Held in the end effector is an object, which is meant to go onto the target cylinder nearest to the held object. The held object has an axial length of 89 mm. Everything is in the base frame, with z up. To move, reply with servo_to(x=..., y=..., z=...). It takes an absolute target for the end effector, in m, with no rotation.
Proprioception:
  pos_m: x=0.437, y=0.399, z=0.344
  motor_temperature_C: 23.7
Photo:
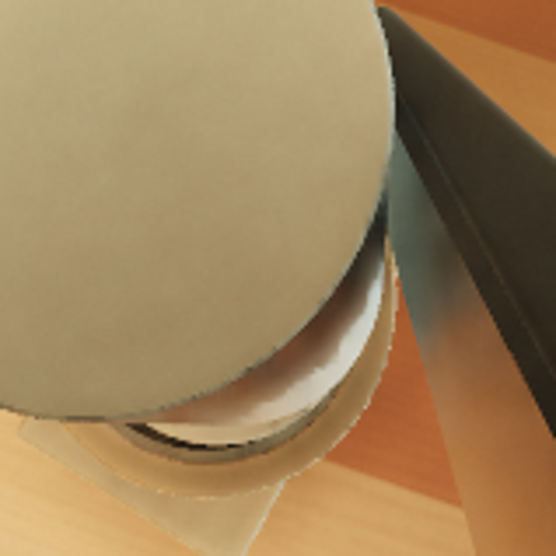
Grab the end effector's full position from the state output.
x=0.437, y=0.399, z=0.344
